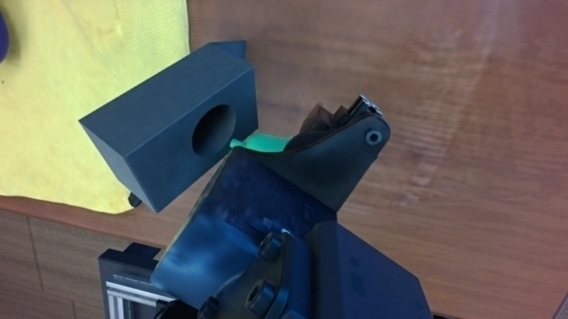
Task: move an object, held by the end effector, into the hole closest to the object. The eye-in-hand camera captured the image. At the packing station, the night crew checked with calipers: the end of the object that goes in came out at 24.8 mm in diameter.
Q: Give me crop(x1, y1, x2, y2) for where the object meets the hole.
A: crop(170, 80, 300, 210)
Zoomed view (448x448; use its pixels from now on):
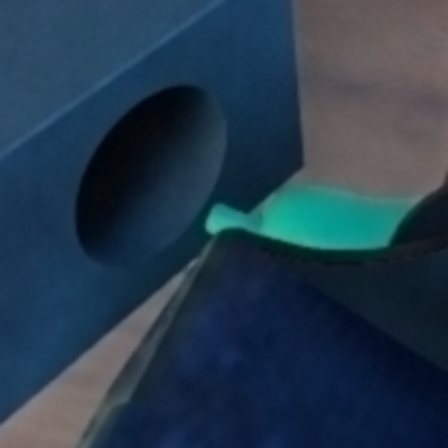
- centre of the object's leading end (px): [209, 215]
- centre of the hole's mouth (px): [154, 178]
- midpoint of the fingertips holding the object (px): [446, 255]
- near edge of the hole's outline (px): [99, 143]
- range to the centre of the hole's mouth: 15.6 cm
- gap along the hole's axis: 0.003 m
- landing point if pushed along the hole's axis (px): [193, 205]
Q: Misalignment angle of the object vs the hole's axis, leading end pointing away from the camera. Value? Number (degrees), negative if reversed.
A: -35
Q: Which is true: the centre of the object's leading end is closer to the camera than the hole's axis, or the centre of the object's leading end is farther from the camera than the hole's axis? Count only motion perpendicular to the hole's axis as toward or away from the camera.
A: farther
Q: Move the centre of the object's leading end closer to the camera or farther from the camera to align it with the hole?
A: closer
